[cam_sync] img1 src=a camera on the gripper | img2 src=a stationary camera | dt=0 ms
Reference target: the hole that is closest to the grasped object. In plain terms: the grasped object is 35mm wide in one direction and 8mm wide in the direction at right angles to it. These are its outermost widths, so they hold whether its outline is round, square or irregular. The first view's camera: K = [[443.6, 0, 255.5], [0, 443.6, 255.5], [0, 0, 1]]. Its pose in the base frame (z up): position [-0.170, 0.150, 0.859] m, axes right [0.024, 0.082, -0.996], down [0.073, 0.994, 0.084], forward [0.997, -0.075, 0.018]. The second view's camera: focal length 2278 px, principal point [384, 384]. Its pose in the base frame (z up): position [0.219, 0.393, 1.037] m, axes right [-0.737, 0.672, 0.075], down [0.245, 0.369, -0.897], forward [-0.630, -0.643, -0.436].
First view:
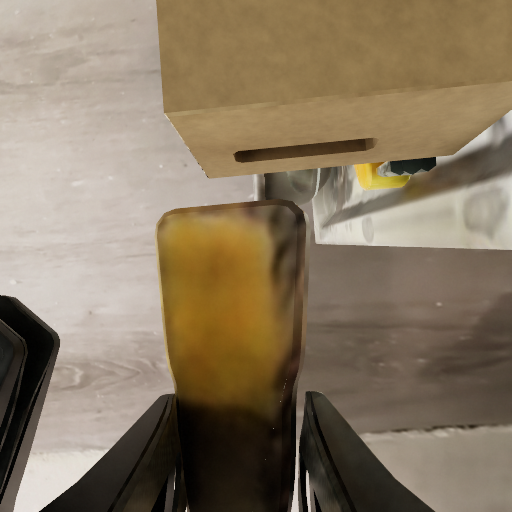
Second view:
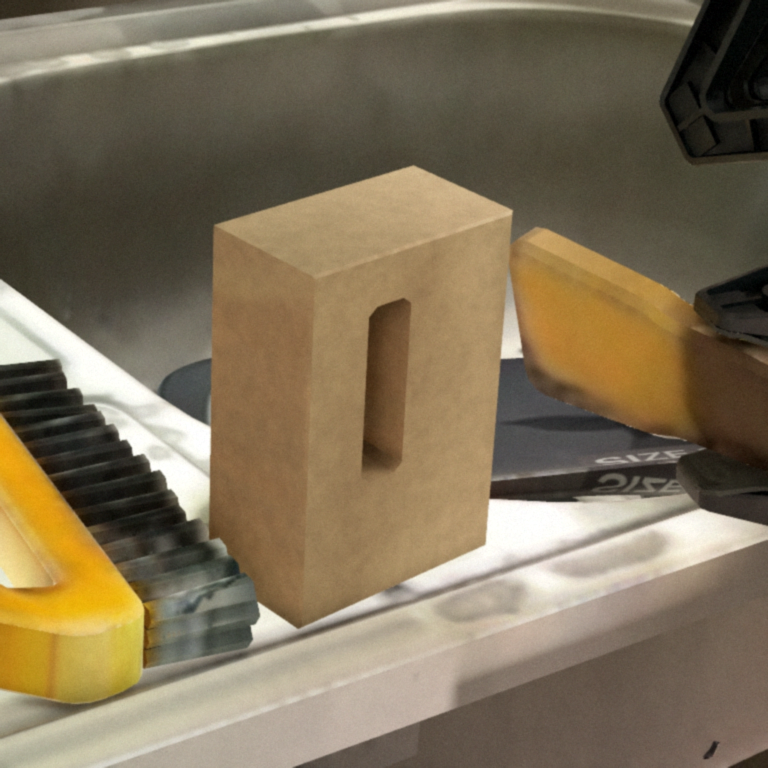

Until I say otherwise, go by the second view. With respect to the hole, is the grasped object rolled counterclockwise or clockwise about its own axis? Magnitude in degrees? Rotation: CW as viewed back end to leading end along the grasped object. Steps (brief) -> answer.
Across its leading end, its midline runs from [515, 235] to [535, 370]
Matched to the hole, that would run from [529, 228] to [521, 378]
So it's rolled about 14° counterclockwise
=> 14° counterclockwise
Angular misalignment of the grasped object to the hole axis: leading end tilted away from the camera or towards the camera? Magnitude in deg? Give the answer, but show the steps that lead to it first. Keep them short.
Leading end at [525, 304]
50 mm back along its center line: [732, 394]
If it were straight, that would be at [730, 404]
The difference has a component of 3.3 px towards the camera
At about 3.1 px/mm, that's 3.3 / 3.1 = 1.1 mm
Its back end leans asin(1.1 / 50) = 1° that way, so its leading end points away from the camera
=> 1° away
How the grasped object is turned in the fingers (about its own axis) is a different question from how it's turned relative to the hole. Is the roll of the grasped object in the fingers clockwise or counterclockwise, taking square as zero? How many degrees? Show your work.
Across its leading end, its midline runs from [515, 235] to [535, 370]
Square in the fingers, that would run from [533, 226] to [517, 379]
So it's rolled about 18° counterclockwise
=> 18° counterclockwise
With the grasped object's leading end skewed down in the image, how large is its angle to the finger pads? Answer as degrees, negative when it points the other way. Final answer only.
-1
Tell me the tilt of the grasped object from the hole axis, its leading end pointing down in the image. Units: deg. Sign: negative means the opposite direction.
2
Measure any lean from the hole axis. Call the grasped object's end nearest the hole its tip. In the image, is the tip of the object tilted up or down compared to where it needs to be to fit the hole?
down
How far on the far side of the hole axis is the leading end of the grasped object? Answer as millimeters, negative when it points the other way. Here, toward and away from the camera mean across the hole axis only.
4.8
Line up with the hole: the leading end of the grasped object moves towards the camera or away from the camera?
towards
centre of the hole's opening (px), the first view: [304, 150]
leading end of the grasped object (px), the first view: [228, 205]
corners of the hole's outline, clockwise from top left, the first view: [232, 151], [380, 136], [372, 150], [236, 163]
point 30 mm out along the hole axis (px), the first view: [315, 263]
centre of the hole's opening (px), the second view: [385, 391]
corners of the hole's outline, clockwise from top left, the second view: [369, 309], [411, 295], [401, 469], [360, 485]
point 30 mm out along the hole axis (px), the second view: [496, 452]
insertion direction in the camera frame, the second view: [-0.67, -0.37, 0.64]
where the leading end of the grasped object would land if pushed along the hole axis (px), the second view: [464, 274]
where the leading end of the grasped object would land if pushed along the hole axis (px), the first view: [223, 133]
